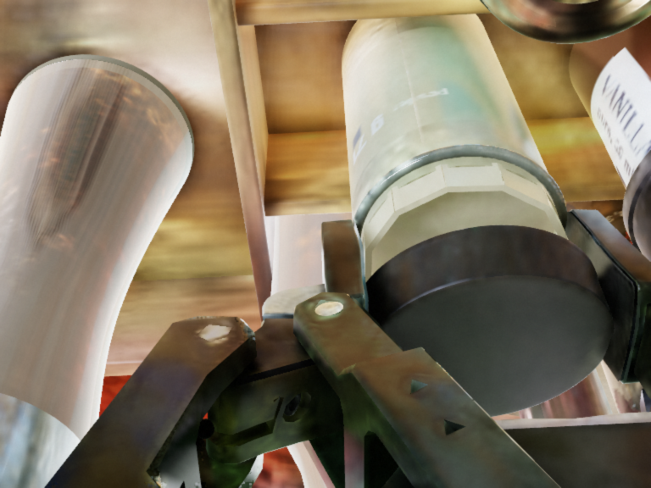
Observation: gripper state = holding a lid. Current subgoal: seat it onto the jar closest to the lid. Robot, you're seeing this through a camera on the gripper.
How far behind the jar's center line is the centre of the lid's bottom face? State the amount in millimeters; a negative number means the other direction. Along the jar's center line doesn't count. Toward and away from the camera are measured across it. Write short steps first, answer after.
Leading end at (473, 308), jar at (465, 267)
Gap along the axis ≈ 9.9 mm
Pushed straight on, it lands at (465, 276)
Its miss has a component of 9.0 px away from the viewer
Scale that way ≈ 3.41 px/mm
Offset = 9.0 / 3.41 = 2.6 mm
Final answer: 2.6
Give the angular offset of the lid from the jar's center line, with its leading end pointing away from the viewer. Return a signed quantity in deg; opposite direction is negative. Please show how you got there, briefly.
Leading end at (473, 308)
10 mm back along its center line: (483, 349)
If it were straight, that would be at (481, 344)
The difference has a component of 5.0 px away from the viewer
At about 3.42 px/mm, that's 5.0 / 3.42 = 1.5 mm
Its tail end leans asin(1.5 / 10) = 9° that way, so its leading end points toward the viewer
Final answer: -9
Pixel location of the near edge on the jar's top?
(445, 186)
